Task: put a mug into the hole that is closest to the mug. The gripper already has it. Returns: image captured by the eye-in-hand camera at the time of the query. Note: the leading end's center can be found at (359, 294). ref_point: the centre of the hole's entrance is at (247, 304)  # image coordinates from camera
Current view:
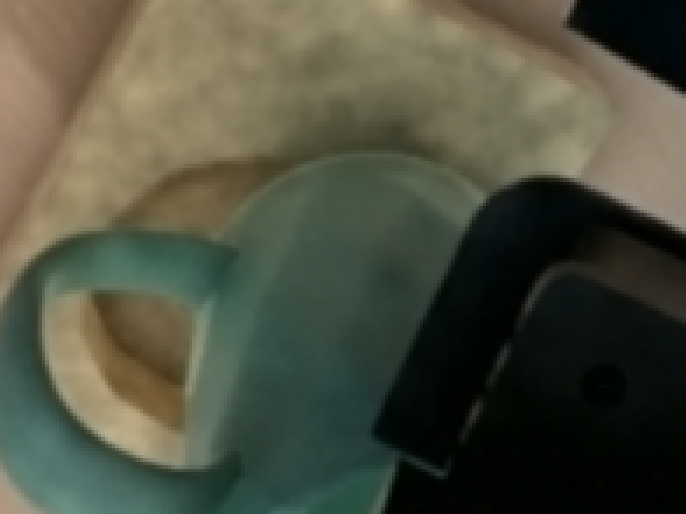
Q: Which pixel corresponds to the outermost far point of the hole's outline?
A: (275, 436)
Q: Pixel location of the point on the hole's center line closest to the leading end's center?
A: (249, 328)
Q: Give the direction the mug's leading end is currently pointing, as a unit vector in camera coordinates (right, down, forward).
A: [-0.16, -0.36, 0.92]
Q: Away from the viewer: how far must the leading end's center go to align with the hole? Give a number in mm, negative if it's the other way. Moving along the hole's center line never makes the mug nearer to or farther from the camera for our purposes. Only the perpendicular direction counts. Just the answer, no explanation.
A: 3
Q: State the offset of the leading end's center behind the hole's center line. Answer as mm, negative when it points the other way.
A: -3
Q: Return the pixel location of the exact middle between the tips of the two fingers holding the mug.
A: (593, 366)
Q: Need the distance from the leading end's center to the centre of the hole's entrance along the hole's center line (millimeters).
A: 10
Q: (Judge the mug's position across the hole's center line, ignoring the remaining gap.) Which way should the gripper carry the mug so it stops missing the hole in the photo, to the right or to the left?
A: It should carry it to the left.
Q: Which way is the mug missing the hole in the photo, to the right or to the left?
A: It's missing it to the right.
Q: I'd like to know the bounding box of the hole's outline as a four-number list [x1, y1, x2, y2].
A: [79, 156, 406, 439]
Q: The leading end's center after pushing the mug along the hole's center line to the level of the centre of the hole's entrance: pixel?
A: (353, 272)
